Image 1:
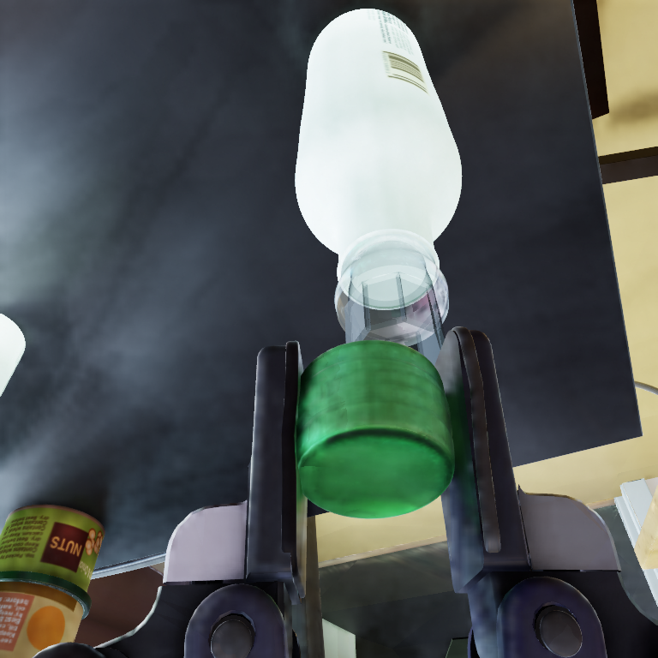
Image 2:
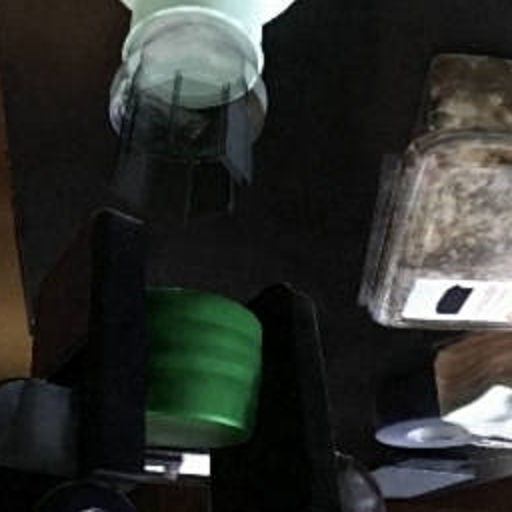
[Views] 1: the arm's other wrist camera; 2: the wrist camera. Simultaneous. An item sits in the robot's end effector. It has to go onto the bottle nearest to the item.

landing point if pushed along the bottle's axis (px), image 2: [186, 226]
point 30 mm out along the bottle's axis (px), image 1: [414, 485]
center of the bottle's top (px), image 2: [179, 185]
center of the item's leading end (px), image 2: [178, 320]
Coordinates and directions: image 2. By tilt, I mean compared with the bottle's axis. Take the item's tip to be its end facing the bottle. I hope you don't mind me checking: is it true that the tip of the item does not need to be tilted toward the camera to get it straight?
Yes
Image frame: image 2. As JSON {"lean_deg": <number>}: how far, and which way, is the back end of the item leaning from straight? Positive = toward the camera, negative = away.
{"lean_deg": -2}
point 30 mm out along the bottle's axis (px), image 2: [160, 379]
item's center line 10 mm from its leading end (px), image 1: [371, 437]
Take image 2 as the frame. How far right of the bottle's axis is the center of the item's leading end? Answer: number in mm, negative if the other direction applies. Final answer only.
2
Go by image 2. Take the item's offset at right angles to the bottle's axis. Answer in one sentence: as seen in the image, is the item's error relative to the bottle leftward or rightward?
Its error is rightward.
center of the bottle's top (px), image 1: [398, 355]
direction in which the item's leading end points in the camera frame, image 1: [0.00, -0.66, 0.75]
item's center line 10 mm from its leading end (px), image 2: [171, 383]
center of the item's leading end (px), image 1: [368, 391]
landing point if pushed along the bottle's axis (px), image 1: [363, 324]
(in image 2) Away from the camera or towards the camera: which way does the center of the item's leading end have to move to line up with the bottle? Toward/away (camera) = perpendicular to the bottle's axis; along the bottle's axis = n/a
towards
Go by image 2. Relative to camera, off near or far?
Far
